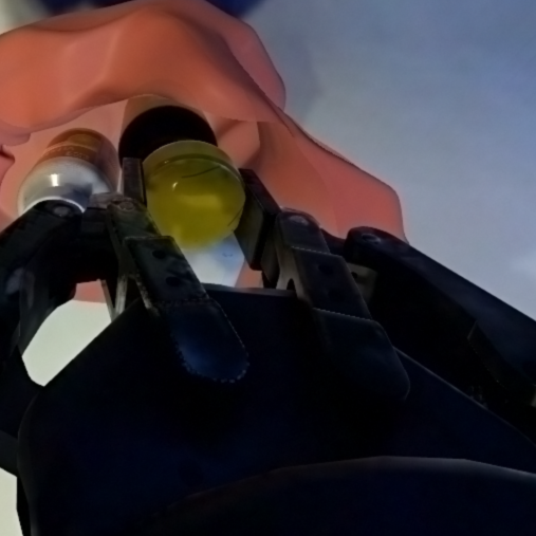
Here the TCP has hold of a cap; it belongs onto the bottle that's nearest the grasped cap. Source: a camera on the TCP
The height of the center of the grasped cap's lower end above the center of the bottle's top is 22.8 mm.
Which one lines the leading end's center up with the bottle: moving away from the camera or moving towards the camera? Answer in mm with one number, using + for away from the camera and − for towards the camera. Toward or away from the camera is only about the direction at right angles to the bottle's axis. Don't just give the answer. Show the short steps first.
Leading end at (186, 185), bottle at (170, 174)
Gap along the axis ≈ 22.8 mm
Pushed straight on, it lands at (181, 164)
Its miss has a component of 8.3 px towards the camera
Scale that way ≈ 2.11 px/mm
Offset = 8.3 / 2.11 = 3.9 mm
So: 3.9
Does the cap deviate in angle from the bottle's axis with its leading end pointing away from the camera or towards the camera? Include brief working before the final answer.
Leading end at (186, 185)
10 mm back along its center line: (189, 201)
If it were straight, that would be at (188, 196)
The difference has a component of 4.5 px away from the camera
At about 2.48 px/mm, that's 4.5 / 2.48 = 1.8 mm
Its back end leans asin(1.8 / 10) = 10° that way, so its leading end points towards the camera
So: towards
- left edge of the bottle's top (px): (135, 180)
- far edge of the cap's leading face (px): (193, 225)
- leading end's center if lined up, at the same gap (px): (174, 197)
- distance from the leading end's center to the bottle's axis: 6.7 mm
